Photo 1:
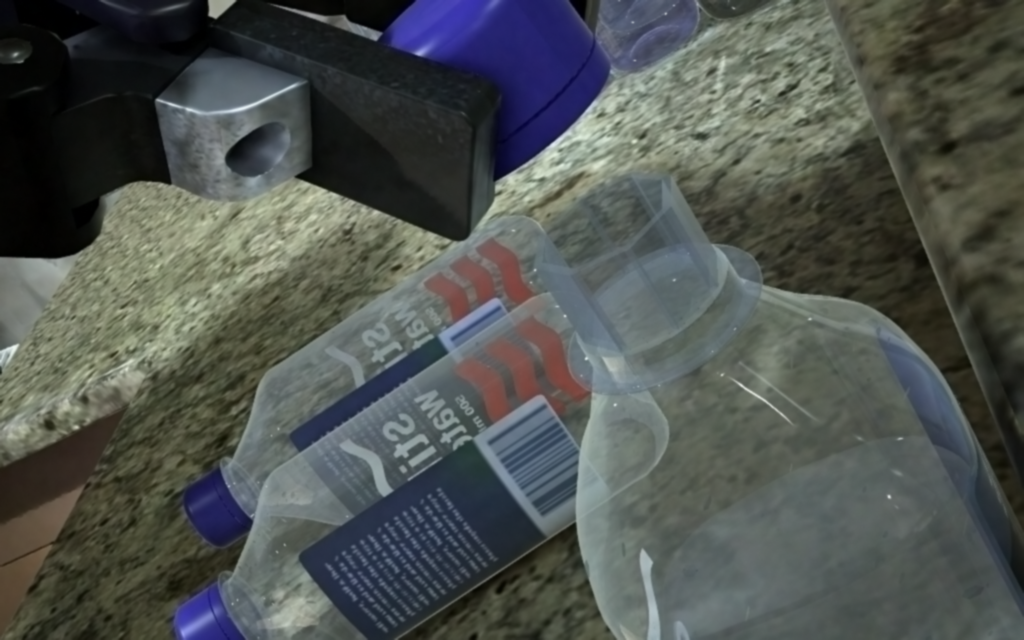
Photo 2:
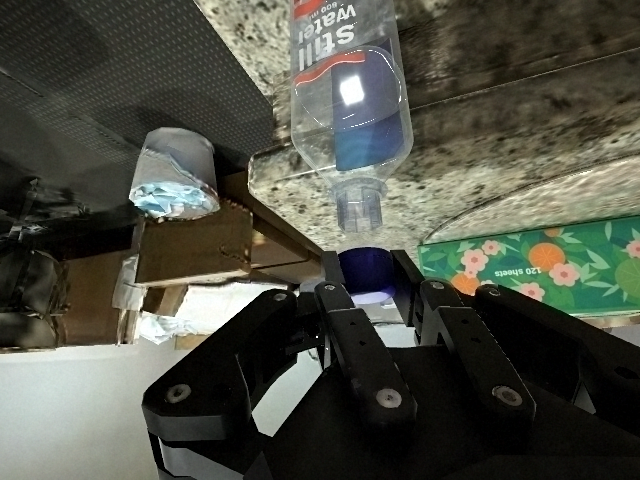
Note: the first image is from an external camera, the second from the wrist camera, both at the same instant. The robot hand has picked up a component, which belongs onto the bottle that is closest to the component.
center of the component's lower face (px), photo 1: (525, 123)
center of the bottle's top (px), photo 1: (601, 221)
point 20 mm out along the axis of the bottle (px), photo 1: (531, 110)
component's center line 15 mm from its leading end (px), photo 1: (459, 38)
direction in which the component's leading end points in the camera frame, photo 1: [0.60, 0.70, 0.39]
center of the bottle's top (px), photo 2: (360, 225)
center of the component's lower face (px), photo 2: (362, 258)
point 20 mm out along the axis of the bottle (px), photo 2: (363, 261)
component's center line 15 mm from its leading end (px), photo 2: (365, 286)
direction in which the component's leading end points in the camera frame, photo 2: [-0.03, -0.91, 0.42]
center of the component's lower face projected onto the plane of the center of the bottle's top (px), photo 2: (360, 224)
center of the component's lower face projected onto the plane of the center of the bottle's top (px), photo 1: (590, 225)
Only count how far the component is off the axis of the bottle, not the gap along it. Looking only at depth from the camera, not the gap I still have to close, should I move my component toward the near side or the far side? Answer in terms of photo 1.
Toward the near side.
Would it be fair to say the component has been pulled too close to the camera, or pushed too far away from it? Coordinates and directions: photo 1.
pushed
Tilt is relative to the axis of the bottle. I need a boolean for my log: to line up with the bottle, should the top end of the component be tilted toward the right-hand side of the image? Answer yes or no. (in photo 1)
yes
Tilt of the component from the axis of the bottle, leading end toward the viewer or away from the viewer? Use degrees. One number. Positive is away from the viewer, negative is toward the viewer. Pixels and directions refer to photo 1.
-3
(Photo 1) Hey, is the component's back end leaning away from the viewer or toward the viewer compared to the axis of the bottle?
away
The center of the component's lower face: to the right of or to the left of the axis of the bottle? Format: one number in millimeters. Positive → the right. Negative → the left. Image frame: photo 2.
-0.1
